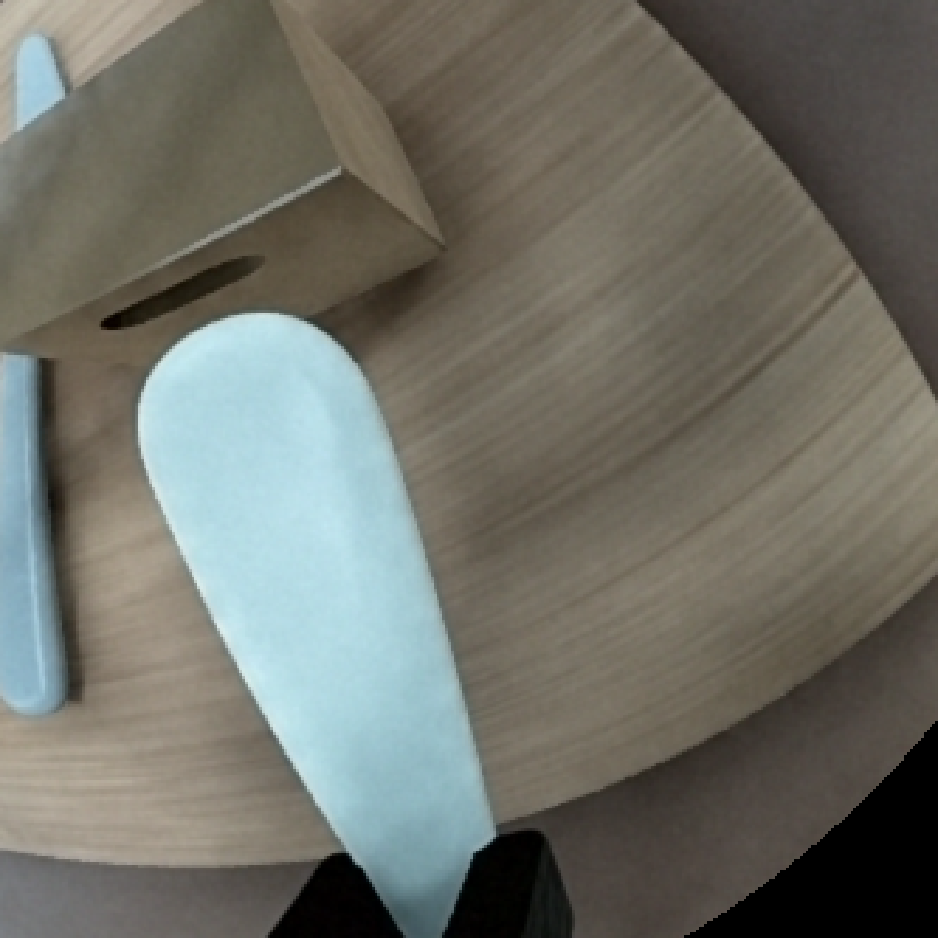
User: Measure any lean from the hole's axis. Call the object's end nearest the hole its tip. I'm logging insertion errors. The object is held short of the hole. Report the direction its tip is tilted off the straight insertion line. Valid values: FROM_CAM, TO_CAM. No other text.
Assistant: TO_CAM
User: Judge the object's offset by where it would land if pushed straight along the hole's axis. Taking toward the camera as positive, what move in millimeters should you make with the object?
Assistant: -17.3 mm
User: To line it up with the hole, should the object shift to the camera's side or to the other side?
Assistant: the other side
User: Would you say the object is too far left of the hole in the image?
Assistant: No
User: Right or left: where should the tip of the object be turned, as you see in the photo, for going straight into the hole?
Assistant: right
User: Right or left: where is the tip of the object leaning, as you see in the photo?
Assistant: left
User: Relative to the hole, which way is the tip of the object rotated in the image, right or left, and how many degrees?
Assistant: Left, 4 degrees
